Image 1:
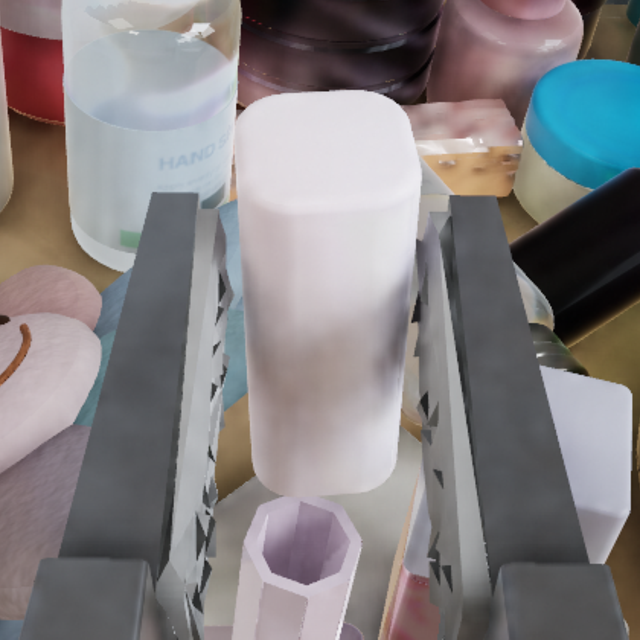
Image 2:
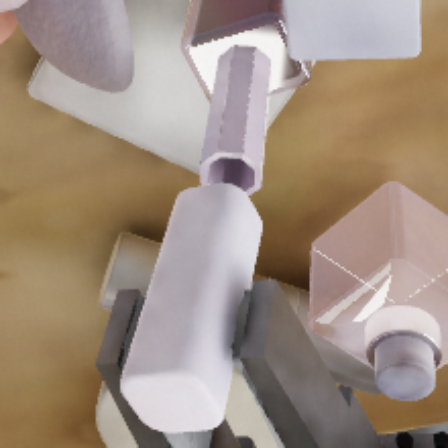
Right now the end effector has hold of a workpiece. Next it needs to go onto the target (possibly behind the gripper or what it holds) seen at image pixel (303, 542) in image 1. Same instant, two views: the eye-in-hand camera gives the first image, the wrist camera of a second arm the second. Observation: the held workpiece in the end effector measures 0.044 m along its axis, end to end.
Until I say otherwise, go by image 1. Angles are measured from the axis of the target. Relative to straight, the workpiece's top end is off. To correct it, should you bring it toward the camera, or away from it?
away
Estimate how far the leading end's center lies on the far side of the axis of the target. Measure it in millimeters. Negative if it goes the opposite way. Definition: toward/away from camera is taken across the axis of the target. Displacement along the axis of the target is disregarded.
4.2
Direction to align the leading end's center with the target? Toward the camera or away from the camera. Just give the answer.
Toward
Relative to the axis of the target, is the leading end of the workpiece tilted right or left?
Right
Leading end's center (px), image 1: (321, 436)
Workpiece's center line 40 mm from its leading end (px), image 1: (325, 171)
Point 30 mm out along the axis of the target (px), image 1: (332, 382)
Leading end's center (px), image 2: (219, 212)
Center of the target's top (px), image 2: (230, 176)
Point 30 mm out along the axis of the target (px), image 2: (216, 283)
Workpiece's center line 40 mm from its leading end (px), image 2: (174, 386)
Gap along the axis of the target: 15.3 mm
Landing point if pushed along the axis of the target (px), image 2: (226, 161)
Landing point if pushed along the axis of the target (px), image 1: (308, 512)
